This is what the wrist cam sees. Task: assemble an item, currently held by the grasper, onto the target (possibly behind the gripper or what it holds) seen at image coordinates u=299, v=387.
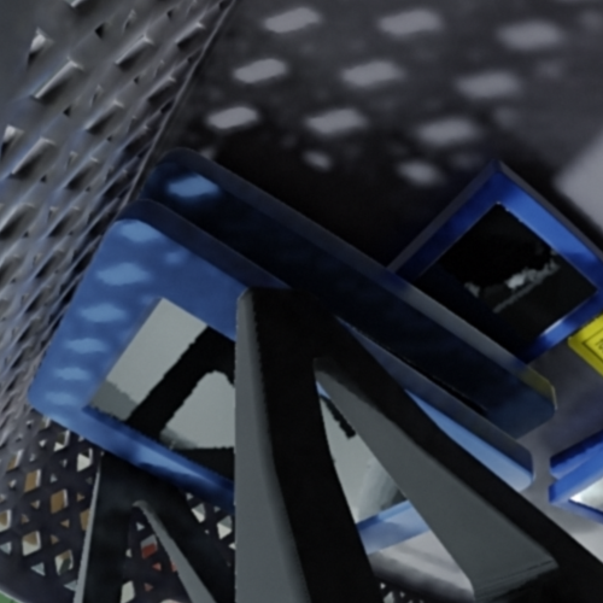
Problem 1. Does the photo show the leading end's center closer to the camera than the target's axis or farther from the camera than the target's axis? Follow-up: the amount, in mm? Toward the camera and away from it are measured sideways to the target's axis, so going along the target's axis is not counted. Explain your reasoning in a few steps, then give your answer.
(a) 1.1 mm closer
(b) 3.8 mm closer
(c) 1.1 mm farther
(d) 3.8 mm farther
Leading end at [272, 423], target at [299, 387]
Gap along the axis ≈ 9.3 mm
Pushed straight on, it lands at [280, 393]
Its miss has a component of 10.0 px farther from the camera
Scale that way ≈ 2.63 px/mm
Offset = 10.0 / 2.63 = 3.8 mm
Final answer: d
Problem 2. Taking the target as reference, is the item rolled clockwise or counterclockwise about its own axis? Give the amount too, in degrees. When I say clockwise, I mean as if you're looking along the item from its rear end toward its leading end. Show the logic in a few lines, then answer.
Across its leading end, its midline runs from [70, 305] to [430, 509]
Matched to the target, that would run from [66, 314] to [440, 505]
So it's rolled about 4° clockwise
Final answer: 4 degrees clockwise
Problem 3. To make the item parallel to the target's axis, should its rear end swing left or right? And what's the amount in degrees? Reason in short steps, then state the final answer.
Leading end at [272, 423]
10 mm back along its center line: [263, 459]
If it were straight, that would be at [262, 458]
The difference has a component of 0.9 px right
At about 4.52 px/mm, that's 0.9 / 4.52 = 0.2 mm
Its rear end leans asin(0.2 / 10) = 1° that way, so its leading end points left
Final answer: 1 degree left
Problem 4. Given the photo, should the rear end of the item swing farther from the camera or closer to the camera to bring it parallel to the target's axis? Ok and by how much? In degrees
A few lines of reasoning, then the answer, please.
If it were straight, the item would be seen about 55° from end-on
It's seen about 54° from end-on
Its rear end leans 55 - 54 = 1° closer to the camera, so its leading end points farther from the camera
Final answer: 1 degree farther
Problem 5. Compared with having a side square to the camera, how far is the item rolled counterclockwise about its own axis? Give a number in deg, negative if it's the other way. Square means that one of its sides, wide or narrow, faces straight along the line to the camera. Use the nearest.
-26
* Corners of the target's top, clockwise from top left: [157, 151], [566, 412], [377, 519], [66, 360]
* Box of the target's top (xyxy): [66, 151, 566, 519]
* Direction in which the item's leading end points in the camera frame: [0.21, -0.69, 0.69]
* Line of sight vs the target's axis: 50 degrees
